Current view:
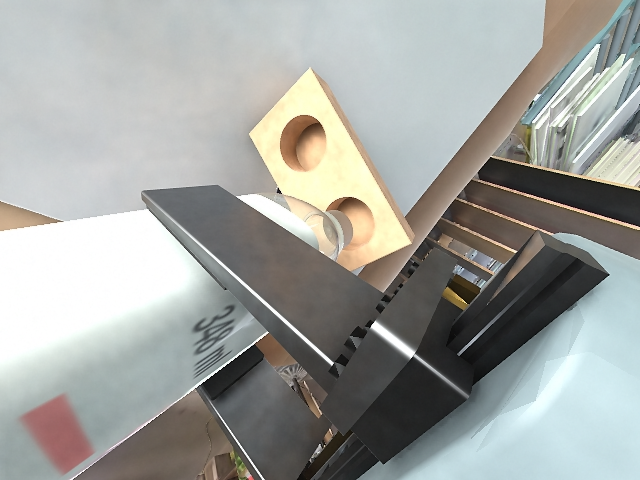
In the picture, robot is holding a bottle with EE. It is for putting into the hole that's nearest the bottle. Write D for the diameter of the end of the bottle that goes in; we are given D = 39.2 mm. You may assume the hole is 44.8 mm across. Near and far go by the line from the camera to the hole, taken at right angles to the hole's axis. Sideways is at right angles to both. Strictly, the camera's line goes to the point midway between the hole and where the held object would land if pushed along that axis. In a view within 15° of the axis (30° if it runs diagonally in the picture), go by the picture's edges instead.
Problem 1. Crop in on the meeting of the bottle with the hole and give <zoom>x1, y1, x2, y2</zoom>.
<zoom>170, 90, 450, 370</zoom>
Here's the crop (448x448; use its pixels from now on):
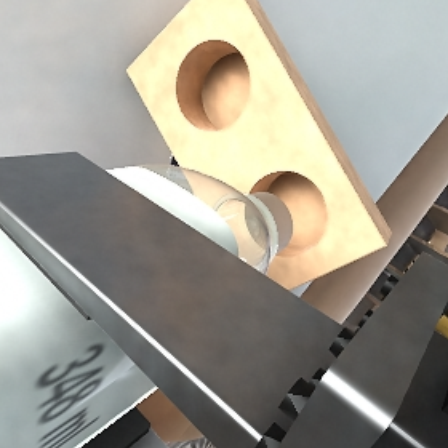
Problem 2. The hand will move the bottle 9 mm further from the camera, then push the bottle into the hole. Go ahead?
Not yet. That move goes the wrong way. Swing the bottle's tail end 11 deg nearer to the camera, pivoting on its leading end. Move the bottle 9 mm nearer to the camera. Then slide it straight in.
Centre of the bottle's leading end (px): (264, 223)
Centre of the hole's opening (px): (283, 215)
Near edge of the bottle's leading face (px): (289, 212)
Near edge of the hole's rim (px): (323, 197)
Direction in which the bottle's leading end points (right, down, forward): [0.59, -0.26, 0.77]
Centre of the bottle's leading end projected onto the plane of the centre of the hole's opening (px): (268, 221)
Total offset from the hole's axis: 9 mm
